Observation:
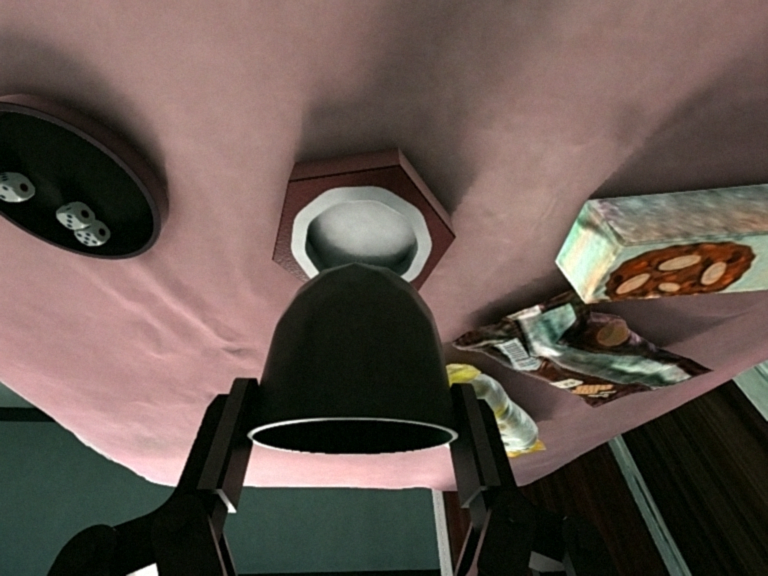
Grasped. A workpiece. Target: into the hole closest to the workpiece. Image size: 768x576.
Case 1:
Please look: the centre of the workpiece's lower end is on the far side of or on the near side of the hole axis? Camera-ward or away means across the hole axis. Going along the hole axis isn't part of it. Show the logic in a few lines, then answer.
Leading end at (360, 290), hole at (361, 249)
Gap along the axis ≈ 30.6 mm
Pushed straight in, it lands at (361, 251)
Its miss has a component of 1.8 px to the far side
Scale that way ≈ 1.39 px/mm
Offset = 1.8 / 1.39 = 1.3 mm
Final answer: Far side
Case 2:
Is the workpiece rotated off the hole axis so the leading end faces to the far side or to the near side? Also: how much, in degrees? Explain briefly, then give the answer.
If it were straight, the workpiece would be seen about 46° from end-on
It's seen about 56° from end-on
Its rear end leans 56 - 46 = 10° to the far side, so its leading end points to the near side
Final answer: Near side, 10°
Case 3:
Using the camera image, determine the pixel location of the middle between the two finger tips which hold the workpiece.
(356, 387)
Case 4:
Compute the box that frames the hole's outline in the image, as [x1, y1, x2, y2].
[305, 200, 417, 287]
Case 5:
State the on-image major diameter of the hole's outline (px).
113 px
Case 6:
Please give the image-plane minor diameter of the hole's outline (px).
88 px
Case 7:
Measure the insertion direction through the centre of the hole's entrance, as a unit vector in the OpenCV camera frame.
[-0.02, -0.72, 0.69]
